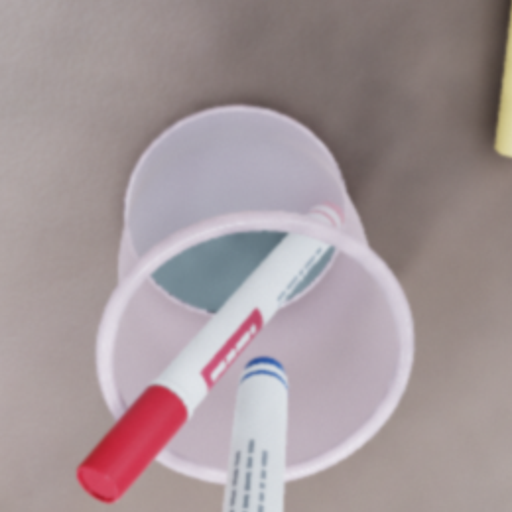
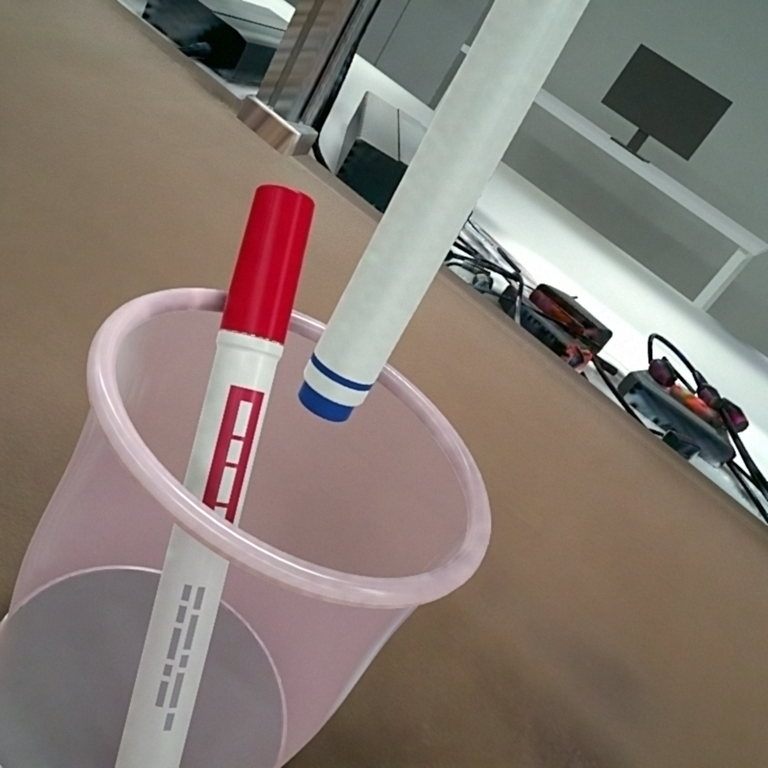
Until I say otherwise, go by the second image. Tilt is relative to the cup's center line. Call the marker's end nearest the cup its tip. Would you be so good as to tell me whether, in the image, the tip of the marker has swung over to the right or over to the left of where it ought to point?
It has swung 4° over to the right.
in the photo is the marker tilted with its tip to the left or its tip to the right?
right
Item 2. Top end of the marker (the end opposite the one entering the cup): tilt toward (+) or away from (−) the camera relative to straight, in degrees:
-8°
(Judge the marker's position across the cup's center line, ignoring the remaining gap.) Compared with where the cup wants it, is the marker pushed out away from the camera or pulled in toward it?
Pulled in
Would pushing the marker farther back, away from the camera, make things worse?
No
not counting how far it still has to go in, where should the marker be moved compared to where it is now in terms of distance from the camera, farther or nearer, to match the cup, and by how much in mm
farther, 1 mm
